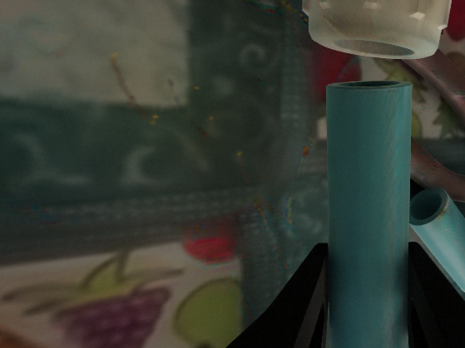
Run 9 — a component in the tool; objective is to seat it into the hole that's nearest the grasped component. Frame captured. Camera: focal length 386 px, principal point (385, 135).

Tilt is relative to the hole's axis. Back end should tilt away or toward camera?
toward
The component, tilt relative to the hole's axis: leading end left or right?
Left
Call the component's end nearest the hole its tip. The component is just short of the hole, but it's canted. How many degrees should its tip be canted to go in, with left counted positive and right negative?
-6°
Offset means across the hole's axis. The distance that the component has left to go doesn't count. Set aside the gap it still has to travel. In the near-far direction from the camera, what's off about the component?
It's too near the camera.
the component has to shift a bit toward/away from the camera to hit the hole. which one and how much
away, 12.3 mm
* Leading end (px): (369, 81)
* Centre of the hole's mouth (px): (373, 48)
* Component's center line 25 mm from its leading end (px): (368, 179)
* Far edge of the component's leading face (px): (369, 79)
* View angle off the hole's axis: 81 degrees
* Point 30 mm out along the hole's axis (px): (361, 156)
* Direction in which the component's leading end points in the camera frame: [0.01, -0.98, -0.18]
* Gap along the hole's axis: 10.0 mm
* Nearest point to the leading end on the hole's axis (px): (369, 85)
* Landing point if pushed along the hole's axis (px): (373, 40)
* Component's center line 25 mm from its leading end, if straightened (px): (358, 182)
